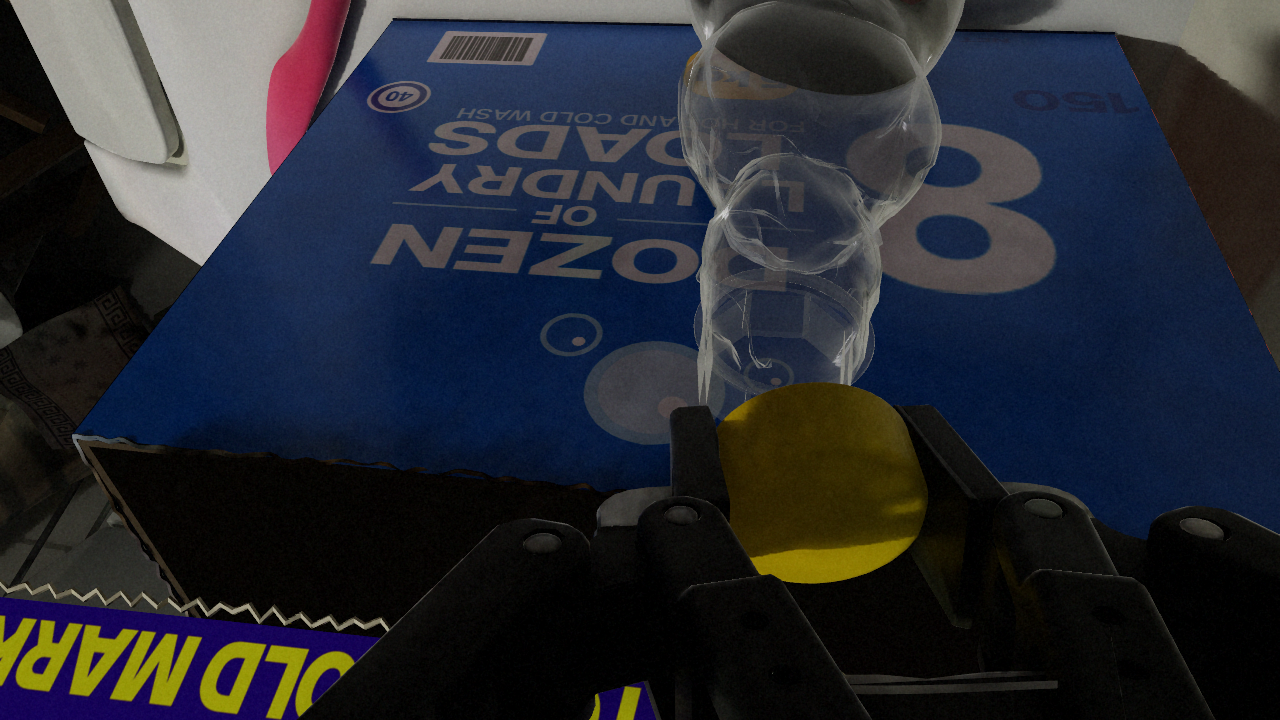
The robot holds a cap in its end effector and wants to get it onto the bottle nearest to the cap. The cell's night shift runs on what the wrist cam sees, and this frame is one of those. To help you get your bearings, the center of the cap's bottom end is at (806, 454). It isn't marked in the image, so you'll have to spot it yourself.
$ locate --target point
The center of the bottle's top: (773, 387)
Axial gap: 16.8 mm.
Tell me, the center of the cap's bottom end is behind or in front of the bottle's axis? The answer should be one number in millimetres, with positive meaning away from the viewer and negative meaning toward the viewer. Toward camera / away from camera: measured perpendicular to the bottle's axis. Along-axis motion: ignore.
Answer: -1.0

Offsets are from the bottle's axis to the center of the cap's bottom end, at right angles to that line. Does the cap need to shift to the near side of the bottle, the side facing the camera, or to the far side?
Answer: far

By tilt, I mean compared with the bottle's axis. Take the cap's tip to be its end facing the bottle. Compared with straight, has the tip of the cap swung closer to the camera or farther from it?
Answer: farther

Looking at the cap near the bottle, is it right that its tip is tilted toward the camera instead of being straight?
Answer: No

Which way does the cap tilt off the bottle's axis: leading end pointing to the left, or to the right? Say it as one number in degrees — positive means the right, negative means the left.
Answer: -11

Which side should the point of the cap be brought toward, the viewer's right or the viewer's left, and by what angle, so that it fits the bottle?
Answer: The viewer's right, 11°

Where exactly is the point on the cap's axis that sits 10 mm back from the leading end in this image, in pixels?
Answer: (816, 498)

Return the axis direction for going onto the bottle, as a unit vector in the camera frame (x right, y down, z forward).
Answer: [0.16, -0.69, 0.71]

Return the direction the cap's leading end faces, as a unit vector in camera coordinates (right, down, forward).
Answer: [-0.03, -0.65, 0.76]

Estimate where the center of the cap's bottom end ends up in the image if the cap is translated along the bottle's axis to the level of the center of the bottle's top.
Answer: (810, 386)
